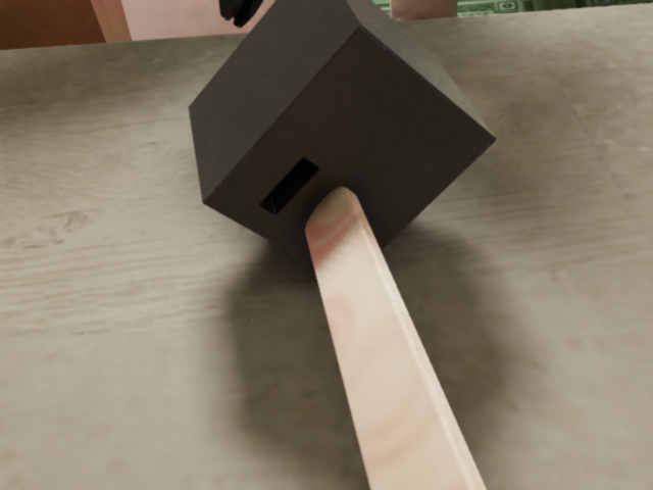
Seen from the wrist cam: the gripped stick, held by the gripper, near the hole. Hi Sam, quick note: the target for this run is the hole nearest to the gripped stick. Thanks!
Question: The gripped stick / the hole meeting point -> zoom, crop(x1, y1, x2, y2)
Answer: crop(150, 110, 480, 440)
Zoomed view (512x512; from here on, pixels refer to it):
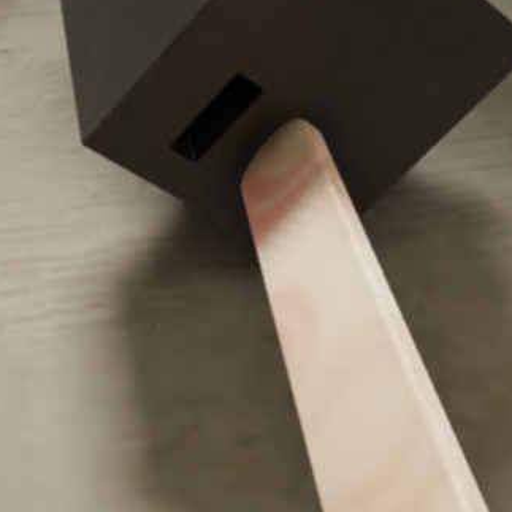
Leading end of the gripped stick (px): [275, 146]
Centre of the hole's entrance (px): [216, 119]
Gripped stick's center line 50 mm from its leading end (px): [334, 321]
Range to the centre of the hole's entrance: 17.2 cm
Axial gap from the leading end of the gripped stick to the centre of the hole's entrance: 2 mm
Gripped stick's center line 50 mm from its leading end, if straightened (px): [365, 392]

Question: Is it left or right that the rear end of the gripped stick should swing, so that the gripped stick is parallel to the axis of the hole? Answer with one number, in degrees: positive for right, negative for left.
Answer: 1

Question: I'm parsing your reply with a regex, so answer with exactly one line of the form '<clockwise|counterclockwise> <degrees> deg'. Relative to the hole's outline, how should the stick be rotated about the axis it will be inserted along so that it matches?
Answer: counterclockwise 2 deg

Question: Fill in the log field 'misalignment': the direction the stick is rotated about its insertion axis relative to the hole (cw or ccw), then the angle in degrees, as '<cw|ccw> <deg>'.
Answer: cw 2

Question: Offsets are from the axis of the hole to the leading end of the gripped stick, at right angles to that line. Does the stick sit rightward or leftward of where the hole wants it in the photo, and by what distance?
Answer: Rightward, 7 mm

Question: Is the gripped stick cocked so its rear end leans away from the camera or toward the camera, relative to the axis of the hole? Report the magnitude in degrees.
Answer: Toward, 14°

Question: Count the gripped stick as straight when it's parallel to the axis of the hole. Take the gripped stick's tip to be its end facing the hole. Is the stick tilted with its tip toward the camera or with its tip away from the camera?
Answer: It's tilted 14° with its tip away from the camera.

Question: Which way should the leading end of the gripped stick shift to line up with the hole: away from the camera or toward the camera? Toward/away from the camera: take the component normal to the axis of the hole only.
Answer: Toward

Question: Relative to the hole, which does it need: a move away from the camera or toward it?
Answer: toward
